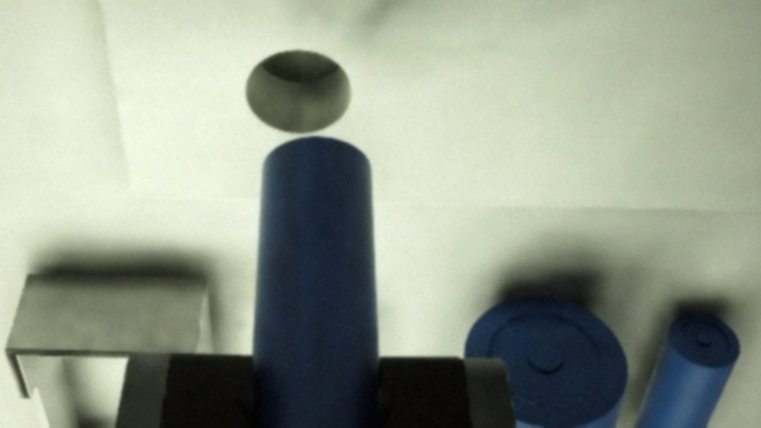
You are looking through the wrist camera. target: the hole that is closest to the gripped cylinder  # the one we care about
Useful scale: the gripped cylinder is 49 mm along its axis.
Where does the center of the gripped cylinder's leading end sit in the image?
[316, 170]
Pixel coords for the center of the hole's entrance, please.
[298, 93]
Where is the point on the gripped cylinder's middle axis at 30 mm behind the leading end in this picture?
[315, 353]
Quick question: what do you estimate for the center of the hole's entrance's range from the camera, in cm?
16.0 cm
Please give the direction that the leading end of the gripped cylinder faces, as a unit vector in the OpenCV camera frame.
[0.02, -0.76, 0.64]
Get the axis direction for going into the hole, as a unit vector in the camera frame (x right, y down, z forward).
[0.04, -0.68, 0.73]
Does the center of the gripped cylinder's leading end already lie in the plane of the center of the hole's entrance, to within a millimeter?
No
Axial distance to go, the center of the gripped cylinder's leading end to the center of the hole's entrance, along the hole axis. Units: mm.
20 mm
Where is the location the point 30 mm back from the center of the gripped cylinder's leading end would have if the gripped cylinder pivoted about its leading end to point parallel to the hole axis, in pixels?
[312, 337]
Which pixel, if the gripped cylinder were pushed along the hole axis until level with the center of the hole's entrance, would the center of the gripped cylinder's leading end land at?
[318, 83]
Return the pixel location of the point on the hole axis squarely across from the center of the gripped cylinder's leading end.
[294, 180]
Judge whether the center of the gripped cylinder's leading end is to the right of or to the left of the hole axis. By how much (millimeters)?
Right, 3 mm
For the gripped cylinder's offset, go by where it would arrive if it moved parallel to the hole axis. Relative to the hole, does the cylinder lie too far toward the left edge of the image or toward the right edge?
It lies too far toward the right edge.
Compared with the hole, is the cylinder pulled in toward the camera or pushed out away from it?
Pulled in
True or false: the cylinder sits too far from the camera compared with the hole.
False
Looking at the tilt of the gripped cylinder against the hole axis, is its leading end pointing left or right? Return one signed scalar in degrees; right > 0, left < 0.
-1
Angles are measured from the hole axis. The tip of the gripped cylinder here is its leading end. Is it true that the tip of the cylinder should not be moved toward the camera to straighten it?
Yes
